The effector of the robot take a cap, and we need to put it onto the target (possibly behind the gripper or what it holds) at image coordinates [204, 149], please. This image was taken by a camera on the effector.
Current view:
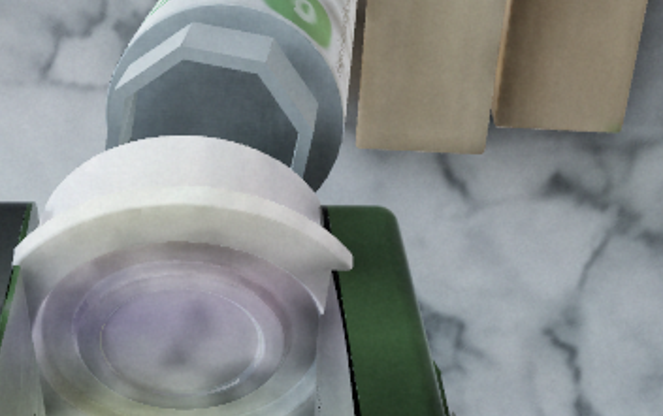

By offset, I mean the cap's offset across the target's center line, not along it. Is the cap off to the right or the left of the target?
It's off to the right.
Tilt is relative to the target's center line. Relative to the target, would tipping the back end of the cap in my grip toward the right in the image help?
No
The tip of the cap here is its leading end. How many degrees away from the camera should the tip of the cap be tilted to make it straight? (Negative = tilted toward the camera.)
14°
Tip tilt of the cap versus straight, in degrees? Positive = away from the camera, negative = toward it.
-14°
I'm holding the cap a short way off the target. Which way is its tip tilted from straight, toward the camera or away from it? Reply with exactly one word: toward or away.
toward
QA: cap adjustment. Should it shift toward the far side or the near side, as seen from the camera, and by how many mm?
Near side, 3 mm
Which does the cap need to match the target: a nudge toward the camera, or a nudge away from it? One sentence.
It needs a nudge toward the camera.
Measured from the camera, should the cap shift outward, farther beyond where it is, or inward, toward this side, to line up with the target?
Inward
